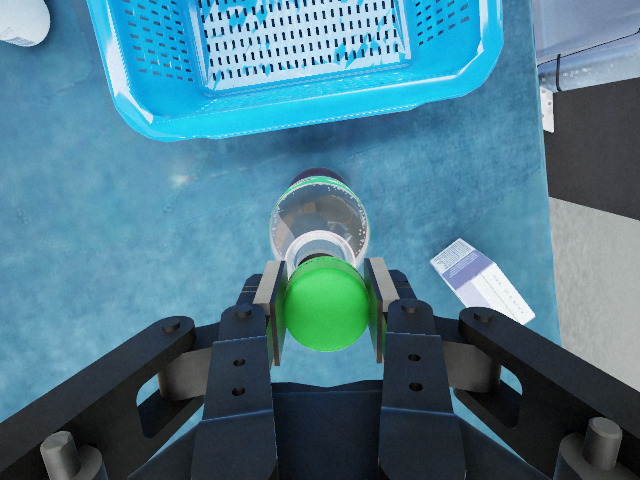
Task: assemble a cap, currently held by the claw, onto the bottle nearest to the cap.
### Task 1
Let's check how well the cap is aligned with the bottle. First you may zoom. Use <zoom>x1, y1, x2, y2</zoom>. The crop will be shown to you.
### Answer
<zoom>260, 220, 410, 370</zoom>
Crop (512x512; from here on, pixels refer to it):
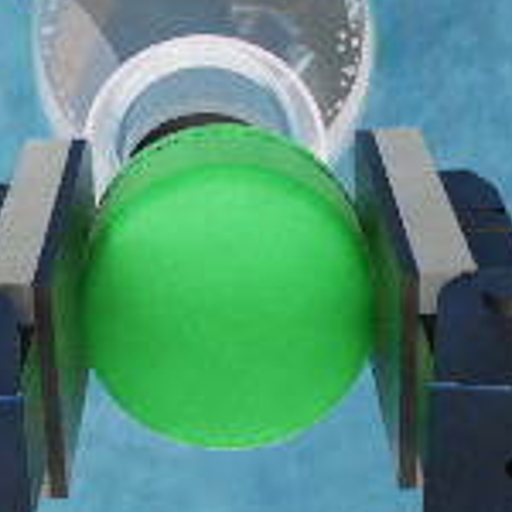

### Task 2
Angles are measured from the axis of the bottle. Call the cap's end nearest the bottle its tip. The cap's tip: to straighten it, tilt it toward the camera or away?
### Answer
Toward, by 3°.

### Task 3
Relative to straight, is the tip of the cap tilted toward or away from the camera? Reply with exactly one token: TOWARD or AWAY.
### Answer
AWAY

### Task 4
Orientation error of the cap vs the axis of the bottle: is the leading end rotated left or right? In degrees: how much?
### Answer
0°
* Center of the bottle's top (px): (205, 196)
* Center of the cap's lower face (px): (225, 260)
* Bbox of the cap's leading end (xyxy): [86, 124, 365, 391]
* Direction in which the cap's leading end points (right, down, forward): [0.00, -0.19, 0.98]
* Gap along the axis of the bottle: 21 mm
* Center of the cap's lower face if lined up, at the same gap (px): (206, 261)
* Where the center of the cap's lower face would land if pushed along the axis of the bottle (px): (221, 194)
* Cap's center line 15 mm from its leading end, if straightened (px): (228, 317)
